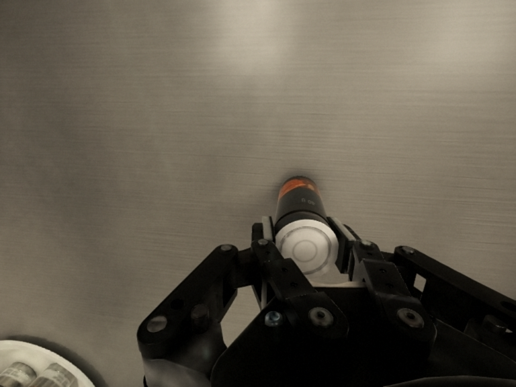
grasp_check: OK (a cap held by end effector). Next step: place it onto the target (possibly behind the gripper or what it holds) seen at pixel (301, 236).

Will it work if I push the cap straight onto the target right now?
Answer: No. Tilt the cap's tail end 9 degrees to the left and 3 degrees further from the camera, pivoting on its leading end. Move the cap 0.8 mm to the right and 2.2 mm further from the camera. Then guide it straight on.
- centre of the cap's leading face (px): (301, 241)
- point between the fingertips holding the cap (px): (296, 227)
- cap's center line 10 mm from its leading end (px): (304, 249)
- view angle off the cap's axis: 30 degrees
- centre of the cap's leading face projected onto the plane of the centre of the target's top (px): (300, 233)
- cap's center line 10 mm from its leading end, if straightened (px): (301, 249)
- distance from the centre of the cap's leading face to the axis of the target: 2.3 mm
